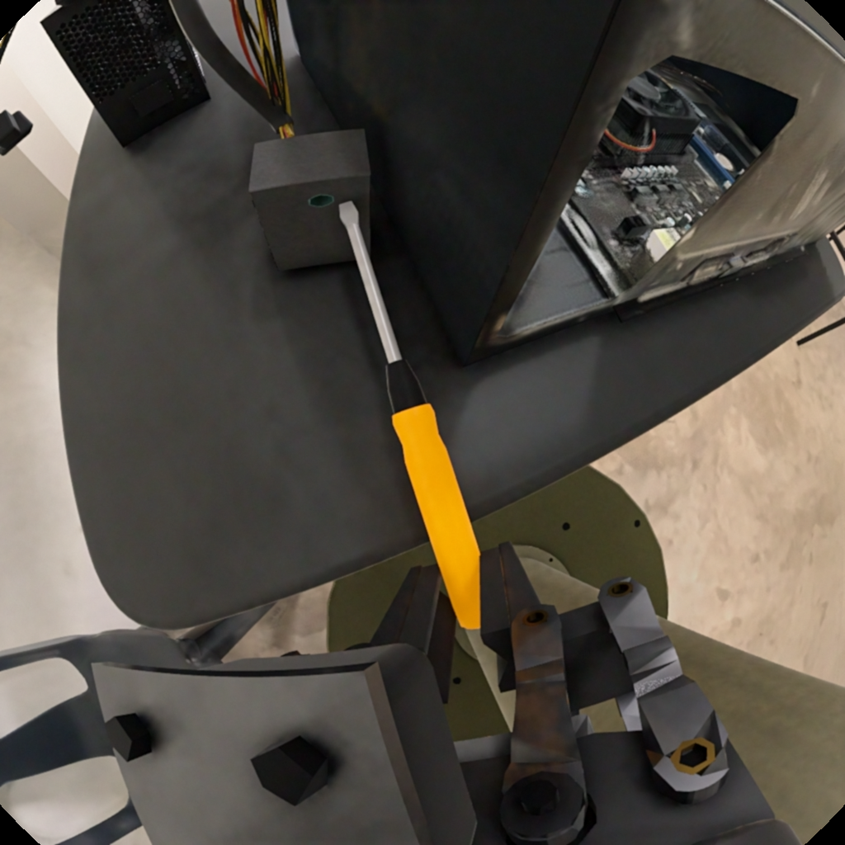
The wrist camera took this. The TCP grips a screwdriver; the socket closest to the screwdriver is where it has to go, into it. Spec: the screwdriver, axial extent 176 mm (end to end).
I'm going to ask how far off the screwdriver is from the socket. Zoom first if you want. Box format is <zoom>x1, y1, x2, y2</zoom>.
<zoom>270, 150, 400, 280</zoom>
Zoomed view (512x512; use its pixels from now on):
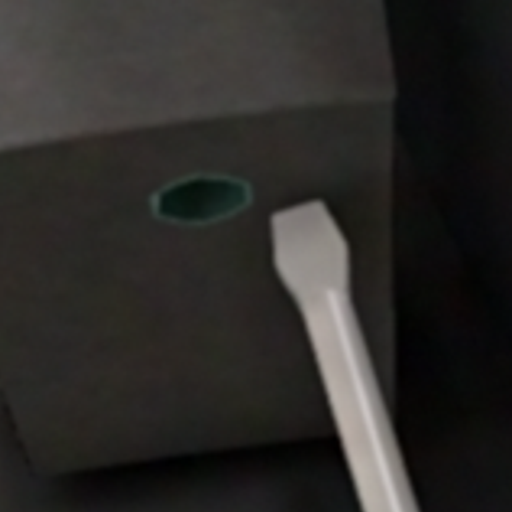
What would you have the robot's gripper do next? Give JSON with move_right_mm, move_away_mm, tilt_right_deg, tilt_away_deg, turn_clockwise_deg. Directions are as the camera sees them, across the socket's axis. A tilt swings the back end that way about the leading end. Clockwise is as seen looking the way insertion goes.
{"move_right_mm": -10.1, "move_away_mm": -0.8, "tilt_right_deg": -9, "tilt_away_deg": -6, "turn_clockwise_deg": 0}
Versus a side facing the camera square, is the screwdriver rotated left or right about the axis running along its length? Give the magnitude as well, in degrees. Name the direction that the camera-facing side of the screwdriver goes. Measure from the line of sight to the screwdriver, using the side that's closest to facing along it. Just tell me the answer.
Right, 1.0°
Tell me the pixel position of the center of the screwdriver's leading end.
[296, 209]
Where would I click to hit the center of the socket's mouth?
[201, 199]
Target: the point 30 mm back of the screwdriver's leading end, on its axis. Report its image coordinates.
[368, 438]
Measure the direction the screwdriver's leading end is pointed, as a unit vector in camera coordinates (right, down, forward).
[-0.31, -0.95, 0.04]
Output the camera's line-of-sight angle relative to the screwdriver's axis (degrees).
53.5°
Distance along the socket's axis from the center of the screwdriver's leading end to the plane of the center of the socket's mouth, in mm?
2.3 mm
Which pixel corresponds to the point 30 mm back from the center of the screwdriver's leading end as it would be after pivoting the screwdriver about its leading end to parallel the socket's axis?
[318, 431]
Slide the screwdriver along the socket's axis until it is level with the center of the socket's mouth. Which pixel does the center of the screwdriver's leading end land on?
[295, 194]
